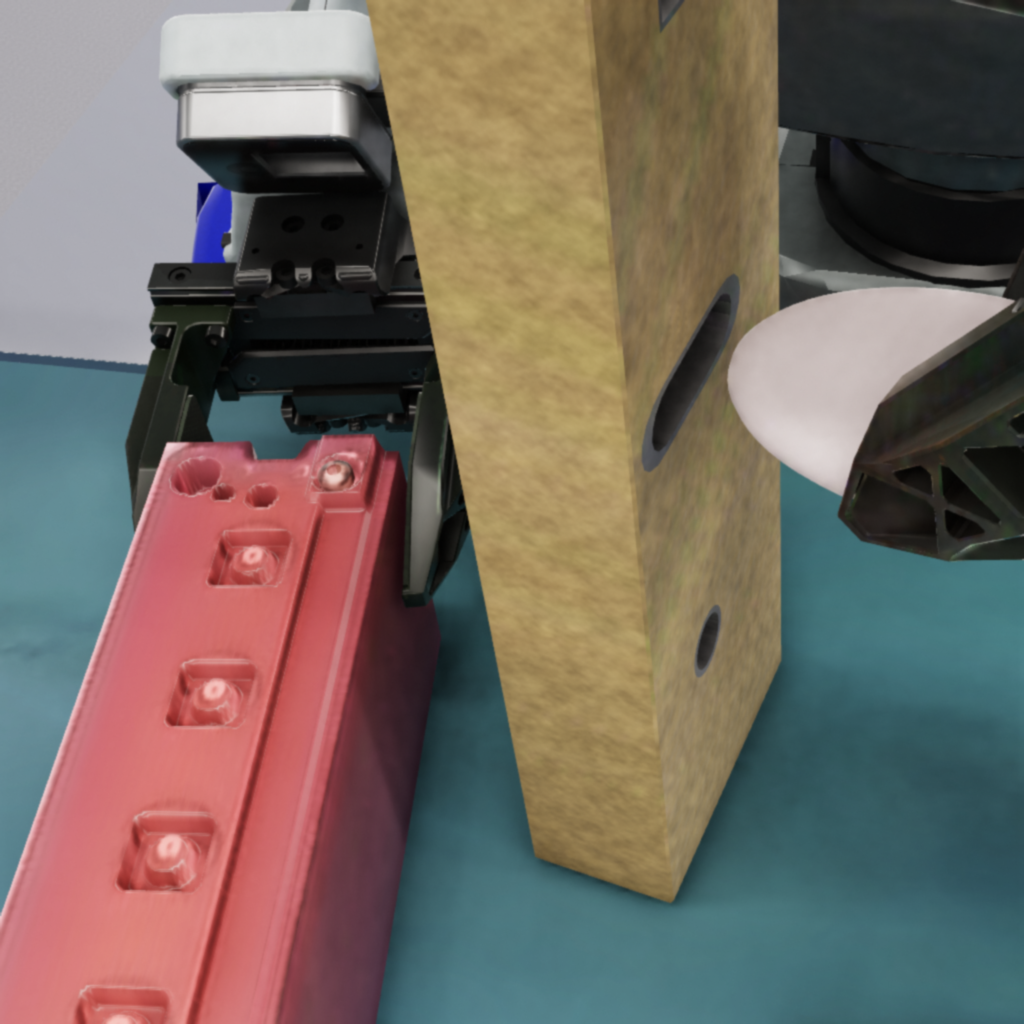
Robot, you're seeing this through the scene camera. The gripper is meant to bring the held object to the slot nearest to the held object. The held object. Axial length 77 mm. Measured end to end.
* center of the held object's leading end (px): (742, 342)
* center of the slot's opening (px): (693, 370)
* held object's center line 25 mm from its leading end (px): (875, 380)
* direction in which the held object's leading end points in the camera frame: [-0.78, -0.30, 0.55]
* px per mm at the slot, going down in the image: 5.9
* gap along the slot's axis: 6.8 mm
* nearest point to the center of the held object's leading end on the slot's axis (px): (731, 377)
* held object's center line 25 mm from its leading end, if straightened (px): (888, 371)
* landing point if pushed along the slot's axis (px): (705, 334)
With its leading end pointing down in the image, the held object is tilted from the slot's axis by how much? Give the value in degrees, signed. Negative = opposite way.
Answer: -4
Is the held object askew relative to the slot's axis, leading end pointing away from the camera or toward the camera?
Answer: away
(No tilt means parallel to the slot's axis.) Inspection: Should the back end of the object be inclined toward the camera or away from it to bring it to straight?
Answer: The back end should be inclined 12° away from the camera.
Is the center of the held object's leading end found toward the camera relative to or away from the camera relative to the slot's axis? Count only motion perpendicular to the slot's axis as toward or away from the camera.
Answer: away
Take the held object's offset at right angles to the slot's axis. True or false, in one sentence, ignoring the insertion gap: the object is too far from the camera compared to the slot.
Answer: True, it is too far from the camera.
